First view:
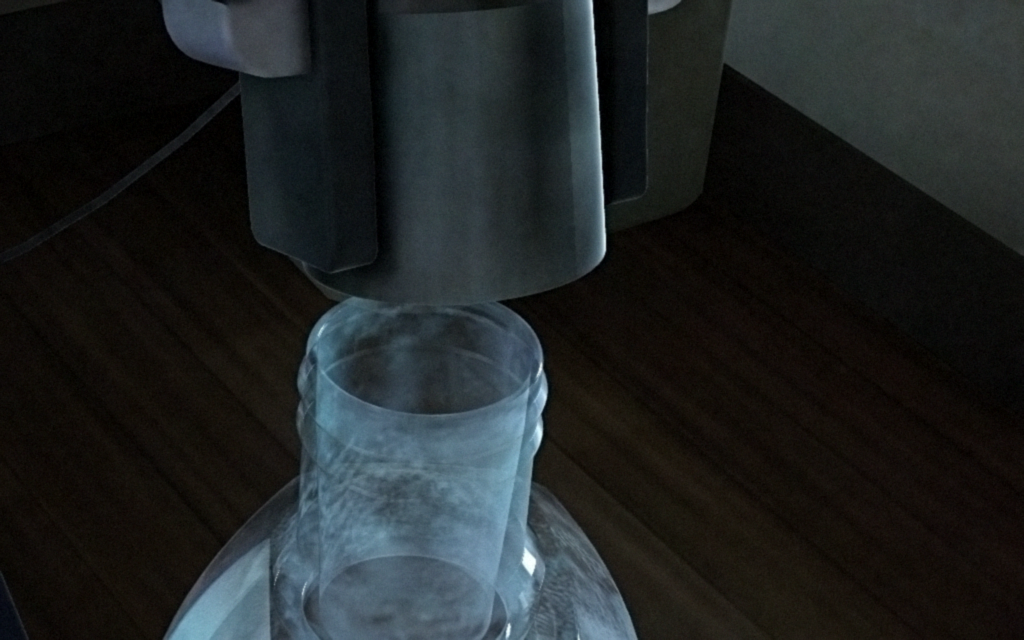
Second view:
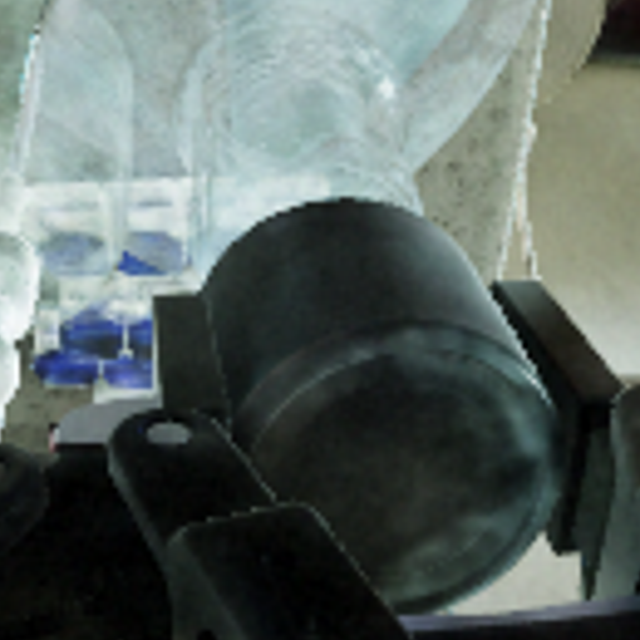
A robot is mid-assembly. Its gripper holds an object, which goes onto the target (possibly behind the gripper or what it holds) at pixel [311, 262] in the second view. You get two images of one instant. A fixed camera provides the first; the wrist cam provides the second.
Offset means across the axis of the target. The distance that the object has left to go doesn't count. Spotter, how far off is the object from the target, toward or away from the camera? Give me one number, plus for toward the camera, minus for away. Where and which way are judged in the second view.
-1.7 mm

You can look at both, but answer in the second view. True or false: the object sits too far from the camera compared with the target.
True

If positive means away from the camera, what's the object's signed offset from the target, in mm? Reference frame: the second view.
+1.7 mm

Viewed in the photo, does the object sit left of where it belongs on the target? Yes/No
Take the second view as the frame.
No

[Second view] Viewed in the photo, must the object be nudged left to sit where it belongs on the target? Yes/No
Yes

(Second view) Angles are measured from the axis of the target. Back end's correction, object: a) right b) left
b

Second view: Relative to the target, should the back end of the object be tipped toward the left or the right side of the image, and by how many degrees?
Toward the left side, 5.8 degrees

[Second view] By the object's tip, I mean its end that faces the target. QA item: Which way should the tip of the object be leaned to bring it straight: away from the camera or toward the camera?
The tip should be leaned 15.2° toward the camera.
